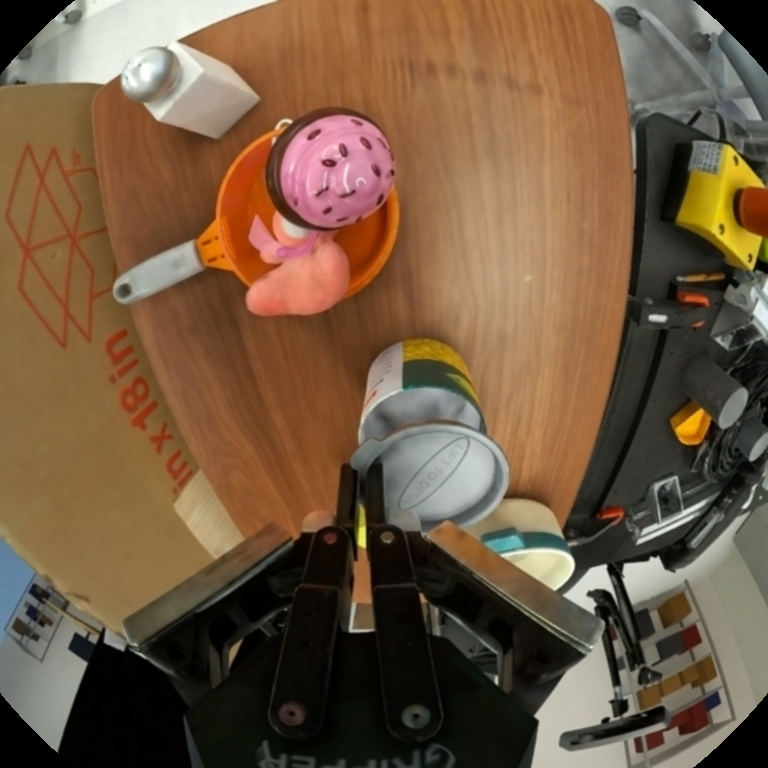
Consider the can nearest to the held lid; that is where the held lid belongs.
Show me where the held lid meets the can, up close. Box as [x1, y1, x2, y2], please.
[290, 350, 510, 570]
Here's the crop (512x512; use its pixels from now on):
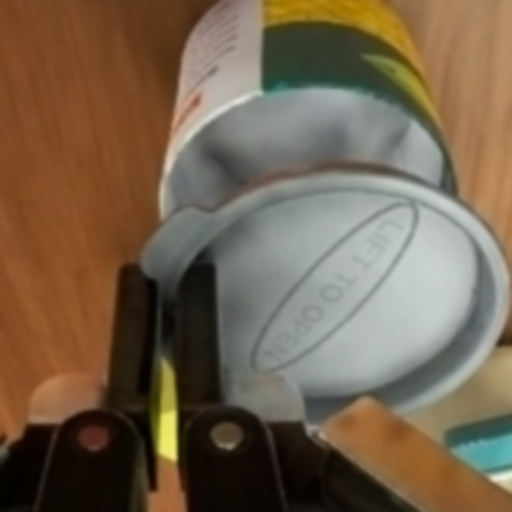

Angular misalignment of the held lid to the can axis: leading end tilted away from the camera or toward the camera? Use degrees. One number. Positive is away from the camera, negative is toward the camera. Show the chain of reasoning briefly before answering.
If it were straight, the held lid would be seen about 46° from end-on
It's seen about 41° from end-on
Its tail end leans 46 - 41 = 5° toward the camera, so its leading end points away from the camera
=> 5
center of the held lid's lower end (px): (330, 291)
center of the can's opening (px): (310, 210)
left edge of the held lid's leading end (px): (174, 304)
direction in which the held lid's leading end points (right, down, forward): [0.04, -0.42, 0.91]
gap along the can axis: 24.8 mm
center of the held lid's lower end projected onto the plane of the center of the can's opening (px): (323, 208)
